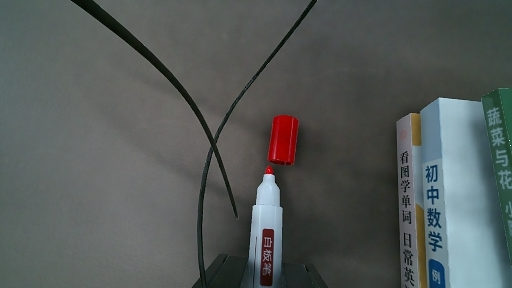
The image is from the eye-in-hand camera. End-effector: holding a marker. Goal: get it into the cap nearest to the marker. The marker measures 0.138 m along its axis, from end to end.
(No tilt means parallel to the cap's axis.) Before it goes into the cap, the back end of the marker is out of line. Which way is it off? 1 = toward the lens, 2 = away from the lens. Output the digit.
1
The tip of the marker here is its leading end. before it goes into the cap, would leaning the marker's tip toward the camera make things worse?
no
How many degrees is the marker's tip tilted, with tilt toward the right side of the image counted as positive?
-5°
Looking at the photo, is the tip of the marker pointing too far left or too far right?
It's pointing too far left.
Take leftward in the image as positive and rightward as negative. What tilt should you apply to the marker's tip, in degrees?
-5°
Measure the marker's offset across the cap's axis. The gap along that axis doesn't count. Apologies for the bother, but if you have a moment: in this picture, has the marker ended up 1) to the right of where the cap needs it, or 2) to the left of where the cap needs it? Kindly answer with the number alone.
2
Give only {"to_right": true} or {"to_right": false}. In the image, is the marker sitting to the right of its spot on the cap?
{"to_right": false}
